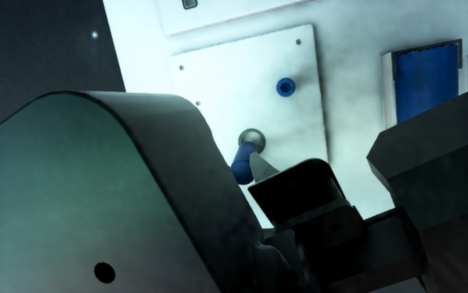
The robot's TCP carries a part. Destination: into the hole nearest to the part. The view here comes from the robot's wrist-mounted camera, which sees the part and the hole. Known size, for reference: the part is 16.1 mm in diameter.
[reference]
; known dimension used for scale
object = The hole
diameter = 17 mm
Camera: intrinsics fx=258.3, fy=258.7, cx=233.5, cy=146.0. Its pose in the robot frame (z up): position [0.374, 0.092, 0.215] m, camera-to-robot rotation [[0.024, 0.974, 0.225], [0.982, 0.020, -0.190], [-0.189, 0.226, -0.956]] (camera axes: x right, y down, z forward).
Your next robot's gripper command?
Tilt the part's back end 4° left, pivoting on its leading end. Move the part 2 mm right and 7 mm up in the image. Then push it straight in.

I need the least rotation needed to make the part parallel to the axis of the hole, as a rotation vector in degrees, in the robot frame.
[4, -2, 0]

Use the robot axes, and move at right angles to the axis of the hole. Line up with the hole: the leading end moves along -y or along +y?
+y

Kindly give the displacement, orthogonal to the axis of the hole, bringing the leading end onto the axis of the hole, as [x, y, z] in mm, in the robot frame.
[-6.5, 2.6, 0.0]

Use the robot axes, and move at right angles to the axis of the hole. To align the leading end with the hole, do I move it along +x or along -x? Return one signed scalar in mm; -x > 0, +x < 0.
7
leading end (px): (248, 151)
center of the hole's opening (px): (251, 142)
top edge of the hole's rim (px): (252, 131)
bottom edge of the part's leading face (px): (248, 160)
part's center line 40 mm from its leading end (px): (243, 168)
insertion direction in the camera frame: [0.19, -0.23, 0.96]
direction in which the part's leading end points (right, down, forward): [0.12, -0.26, 0.96]

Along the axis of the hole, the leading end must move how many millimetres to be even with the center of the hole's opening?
Unclear from nearly end-on: about 0 to 14 mm. A look from the side would settle it.
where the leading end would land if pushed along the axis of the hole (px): (248, 150)
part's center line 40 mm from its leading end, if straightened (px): (239, 166)
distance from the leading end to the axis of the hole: 7 mm
